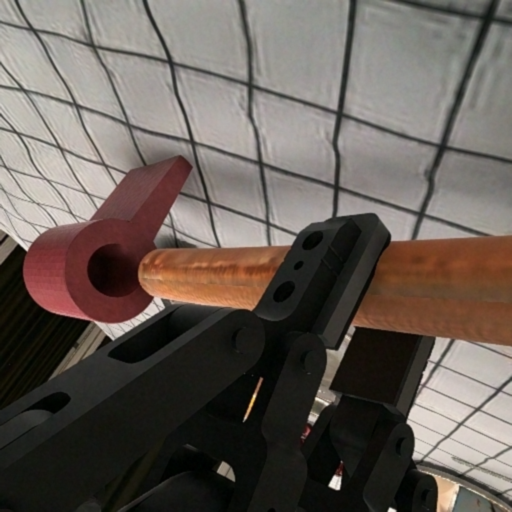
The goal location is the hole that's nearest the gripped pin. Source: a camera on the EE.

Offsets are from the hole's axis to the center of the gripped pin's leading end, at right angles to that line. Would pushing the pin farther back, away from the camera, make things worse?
Yes
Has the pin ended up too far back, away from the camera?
Yes
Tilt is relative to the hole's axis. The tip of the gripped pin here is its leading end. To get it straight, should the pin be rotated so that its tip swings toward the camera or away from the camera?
Toward the camera
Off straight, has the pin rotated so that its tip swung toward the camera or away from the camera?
Away from the camera
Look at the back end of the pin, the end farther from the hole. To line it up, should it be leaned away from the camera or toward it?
Away
